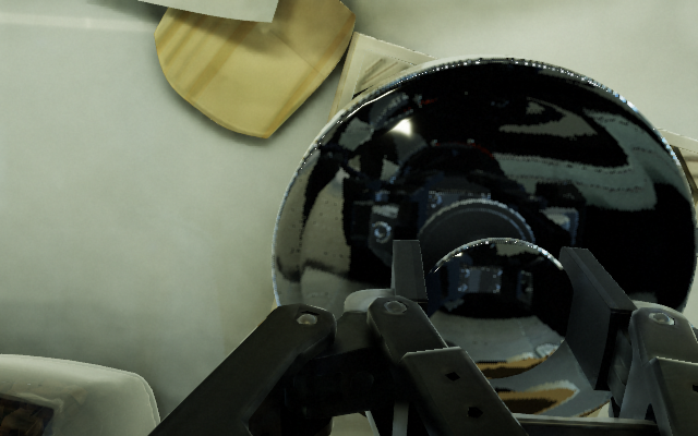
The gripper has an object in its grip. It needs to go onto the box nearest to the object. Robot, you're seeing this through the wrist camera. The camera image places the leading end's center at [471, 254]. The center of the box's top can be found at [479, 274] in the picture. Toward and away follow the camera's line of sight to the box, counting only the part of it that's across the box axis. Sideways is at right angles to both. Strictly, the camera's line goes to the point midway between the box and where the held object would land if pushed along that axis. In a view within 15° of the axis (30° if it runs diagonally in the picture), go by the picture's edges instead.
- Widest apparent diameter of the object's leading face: 396 px
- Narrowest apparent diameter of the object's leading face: 357 px
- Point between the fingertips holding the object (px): [483, 273]
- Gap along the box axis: 10.7 mm
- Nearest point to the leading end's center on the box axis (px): [486, 287]
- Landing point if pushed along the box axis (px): [465, 242]
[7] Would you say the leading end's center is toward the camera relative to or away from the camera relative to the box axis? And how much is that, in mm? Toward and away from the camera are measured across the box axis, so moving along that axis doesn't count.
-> Toward, 13.1 mm
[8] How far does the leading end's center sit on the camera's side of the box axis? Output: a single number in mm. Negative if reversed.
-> +13.1
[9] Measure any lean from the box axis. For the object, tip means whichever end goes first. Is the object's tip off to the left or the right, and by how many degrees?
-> The right, 4°
